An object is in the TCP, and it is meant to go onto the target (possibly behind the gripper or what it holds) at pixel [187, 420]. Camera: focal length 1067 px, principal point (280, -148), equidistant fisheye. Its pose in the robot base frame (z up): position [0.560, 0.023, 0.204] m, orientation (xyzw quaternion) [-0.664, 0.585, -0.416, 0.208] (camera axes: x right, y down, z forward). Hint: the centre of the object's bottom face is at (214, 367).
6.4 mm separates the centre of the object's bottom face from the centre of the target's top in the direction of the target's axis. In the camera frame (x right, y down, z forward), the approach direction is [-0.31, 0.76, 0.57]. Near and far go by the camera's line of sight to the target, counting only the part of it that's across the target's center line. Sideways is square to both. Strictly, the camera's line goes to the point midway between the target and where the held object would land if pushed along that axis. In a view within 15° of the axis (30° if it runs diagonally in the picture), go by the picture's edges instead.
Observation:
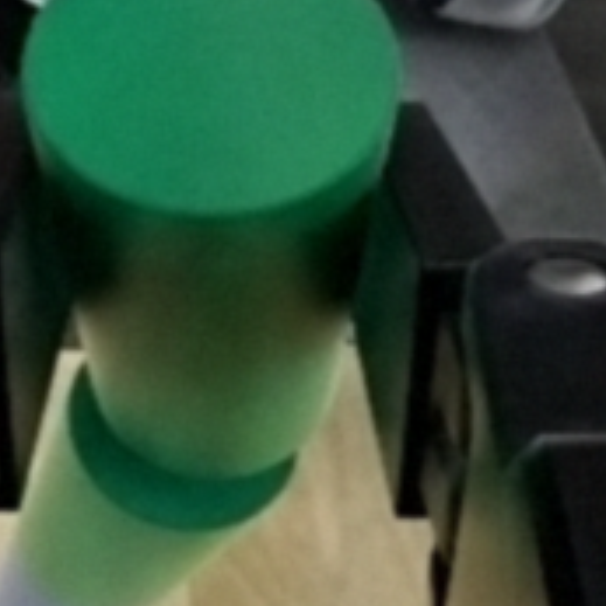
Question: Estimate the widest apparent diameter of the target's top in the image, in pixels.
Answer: 239 px

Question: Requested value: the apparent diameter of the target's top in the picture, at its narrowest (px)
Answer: 206 px

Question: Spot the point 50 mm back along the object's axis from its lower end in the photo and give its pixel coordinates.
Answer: (211, 127)

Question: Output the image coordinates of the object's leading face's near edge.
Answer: (152, 464)

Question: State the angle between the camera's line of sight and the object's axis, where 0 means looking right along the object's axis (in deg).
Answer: 24°

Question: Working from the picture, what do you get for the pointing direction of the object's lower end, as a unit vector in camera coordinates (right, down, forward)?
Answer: [-0.04, 0.78, 0.62]

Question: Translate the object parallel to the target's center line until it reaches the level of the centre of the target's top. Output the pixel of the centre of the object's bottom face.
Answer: (201, 387)

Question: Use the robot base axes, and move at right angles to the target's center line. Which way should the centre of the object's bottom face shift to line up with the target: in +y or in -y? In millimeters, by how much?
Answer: +y, 1.7 mm

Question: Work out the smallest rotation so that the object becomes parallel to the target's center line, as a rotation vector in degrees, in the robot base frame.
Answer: [16, 2, 0]

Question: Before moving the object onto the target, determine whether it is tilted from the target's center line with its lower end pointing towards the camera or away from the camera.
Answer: Away

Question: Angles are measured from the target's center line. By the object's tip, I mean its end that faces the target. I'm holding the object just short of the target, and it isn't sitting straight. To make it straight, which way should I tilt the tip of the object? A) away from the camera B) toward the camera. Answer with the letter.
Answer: B

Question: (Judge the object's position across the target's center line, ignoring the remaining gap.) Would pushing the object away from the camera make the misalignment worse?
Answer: Yes

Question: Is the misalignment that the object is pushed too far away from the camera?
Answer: Yes

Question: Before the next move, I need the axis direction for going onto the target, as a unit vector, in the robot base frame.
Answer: [0.00, 0.00, -1.00]

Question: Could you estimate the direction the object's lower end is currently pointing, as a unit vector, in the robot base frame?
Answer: [0.03, -0.27, -0.96]

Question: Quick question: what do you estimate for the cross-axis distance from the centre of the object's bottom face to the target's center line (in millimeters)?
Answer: 5.1 mm
